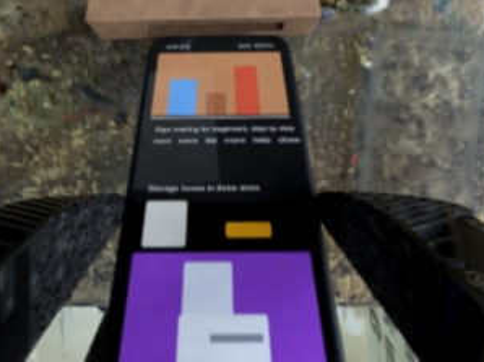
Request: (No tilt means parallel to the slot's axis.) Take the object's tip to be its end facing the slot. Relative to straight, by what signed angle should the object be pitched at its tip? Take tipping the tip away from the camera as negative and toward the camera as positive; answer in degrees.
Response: +12°
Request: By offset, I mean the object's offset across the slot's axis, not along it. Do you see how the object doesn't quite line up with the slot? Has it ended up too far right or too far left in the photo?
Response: It's ended up too far right.
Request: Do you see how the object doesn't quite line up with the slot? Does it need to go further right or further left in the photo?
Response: It needs to go further left.
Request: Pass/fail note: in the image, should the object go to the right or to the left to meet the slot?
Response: To the left
